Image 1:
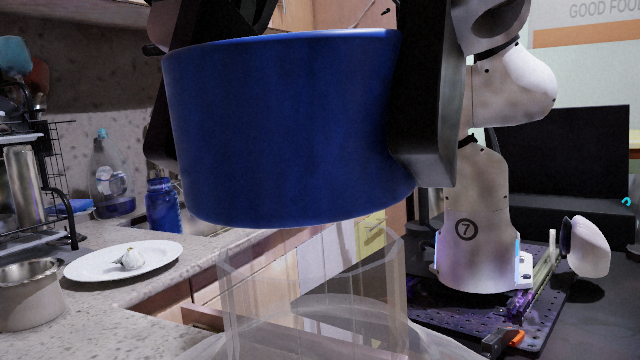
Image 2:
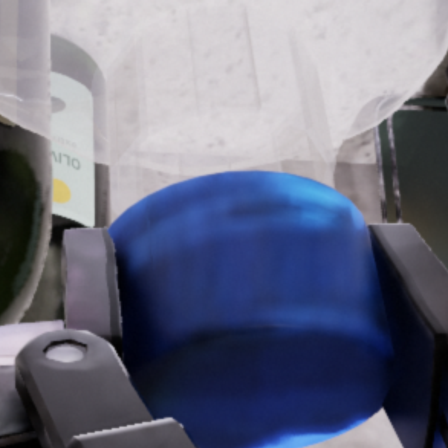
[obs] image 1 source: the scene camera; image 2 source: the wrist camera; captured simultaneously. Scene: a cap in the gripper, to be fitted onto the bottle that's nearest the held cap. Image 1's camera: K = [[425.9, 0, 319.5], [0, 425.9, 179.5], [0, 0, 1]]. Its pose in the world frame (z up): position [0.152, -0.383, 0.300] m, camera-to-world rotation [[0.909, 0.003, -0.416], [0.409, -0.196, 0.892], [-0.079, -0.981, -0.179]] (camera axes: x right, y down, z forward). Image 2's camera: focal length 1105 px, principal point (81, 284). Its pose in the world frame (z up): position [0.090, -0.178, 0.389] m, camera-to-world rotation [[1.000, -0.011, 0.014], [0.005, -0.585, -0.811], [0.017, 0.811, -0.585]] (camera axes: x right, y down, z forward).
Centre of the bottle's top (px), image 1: (309, 244)
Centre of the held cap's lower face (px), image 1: (302, 191)
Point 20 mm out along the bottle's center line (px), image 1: (300, 142)
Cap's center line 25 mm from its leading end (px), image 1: (287, 52)
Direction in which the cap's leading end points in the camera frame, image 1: [0.09, 0.97, 0.23]
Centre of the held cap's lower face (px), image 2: (230, 249)
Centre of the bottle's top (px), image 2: (221, 185)
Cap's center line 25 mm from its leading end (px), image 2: (247, 393)
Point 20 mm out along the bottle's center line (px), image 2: (233, 287)
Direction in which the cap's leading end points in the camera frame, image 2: [-0.03, -0.84, 0.54]
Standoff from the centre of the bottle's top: 11.1 mm
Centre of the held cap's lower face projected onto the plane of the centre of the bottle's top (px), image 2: (223, 195)
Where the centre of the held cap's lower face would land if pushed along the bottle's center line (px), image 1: (307, 248)
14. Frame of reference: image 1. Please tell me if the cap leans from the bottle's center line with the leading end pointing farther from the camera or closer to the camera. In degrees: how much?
Farther, 3°
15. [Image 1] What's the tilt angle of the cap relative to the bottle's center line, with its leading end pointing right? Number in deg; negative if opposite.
1
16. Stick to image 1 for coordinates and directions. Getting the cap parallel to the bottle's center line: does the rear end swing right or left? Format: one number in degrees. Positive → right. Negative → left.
1
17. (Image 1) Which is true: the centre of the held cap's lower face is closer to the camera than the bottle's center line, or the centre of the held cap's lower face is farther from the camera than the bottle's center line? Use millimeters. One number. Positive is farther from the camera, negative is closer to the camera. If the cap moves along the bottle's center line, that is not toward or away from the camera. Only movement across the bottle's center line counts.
-2.4
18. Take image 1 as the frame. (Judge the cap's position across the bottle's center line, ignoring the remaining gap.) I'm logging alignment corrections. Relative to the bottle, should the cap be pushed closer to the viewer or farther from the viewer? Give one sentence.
It should be pushed farther from the viewer.
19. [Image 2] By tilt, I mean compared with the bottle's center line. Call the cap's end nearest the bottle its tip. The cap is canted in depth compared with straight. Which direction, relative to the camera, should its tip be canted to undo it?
Away from the camera
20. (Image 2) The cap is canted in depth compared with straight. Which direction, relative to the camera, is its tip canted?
Toward the camera
